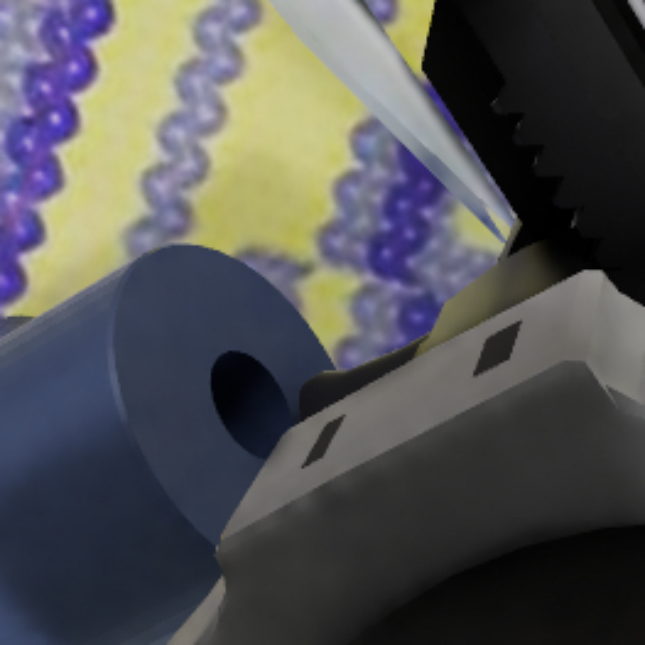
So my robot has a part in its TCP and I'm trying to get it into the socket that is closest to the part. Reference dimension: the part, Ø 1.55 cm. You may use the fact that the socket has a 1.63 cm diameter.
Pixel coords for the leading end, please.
[329, 428]
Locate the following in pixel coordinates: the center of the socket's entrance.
[252, 404]
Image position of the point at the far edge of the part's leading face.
[351, 415]
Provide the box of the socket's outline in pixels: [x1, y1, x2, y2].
[210, 350, 292, 459]
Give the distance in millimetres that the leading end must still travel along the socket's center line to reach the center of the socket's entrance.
3.0 mm
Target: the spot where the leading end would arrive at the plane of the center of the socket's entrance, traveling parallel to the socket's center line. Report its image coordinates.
[313, 437]
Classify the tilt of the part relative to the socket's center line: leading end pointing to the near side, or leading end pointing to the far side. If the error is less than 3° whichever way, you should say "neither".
neither
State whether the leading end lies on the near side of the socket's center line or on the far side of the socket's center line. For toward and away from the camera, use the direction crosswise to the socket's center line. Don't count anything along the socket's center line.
Far side
